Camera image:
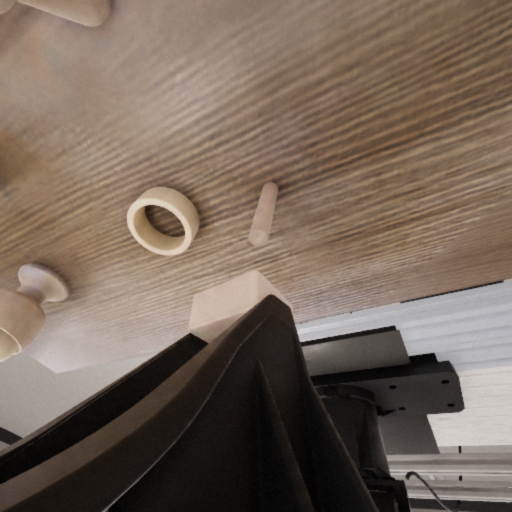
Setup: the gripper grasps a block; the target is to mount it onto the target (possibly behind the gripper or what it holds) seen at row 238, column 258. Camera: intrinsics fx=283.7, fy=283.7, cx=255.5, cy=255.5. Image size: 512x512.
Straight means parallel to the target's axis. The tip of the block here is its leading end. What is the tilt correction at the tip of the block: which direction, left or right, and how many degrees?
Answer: Right, 9°
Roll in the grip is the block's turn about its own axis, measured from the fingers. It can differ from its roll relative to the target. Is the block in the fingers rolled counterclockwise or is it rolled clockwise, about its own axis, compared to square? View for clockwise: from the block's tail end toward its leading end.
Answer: Clockwise
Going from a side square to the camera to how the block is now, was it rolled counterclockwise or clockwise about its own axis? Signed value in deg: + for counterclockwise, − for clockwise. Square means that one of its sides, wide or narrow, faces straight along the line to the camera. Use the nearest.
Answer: 35
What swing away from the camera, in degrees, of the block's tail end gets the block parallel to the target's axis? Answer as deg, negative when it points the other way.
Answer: -8
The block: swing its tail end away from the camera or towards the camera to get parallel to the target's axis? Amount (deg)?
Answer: 8° towards
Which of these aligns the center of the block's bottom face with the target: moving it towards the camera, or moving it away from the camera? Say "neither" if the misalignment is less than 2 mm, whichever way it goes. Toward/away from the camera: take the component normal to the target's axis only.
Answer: Towards
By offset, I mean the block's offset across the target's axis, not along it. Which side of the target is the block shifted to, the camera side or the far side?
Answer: The far side, 15 mm.
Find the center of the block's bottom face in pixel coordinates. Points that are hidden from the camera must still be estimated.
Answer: (244, 300)
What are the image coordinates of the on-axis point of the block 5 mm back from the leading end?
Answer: (244, 311)
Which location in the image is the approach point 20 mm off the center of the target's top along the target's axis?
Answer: (250, 268)
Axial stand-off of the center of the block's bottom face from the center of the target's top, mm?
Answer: 23 mm
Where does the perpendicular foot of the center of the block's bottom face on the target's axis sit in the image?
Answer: (249, 273)
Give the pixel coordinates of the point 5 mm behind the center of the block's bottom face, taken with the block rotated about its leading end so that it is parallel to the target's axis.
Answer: (242, 310)
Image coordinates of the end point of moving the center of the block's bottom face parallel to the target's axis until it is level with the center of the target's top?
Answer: (253, 264)
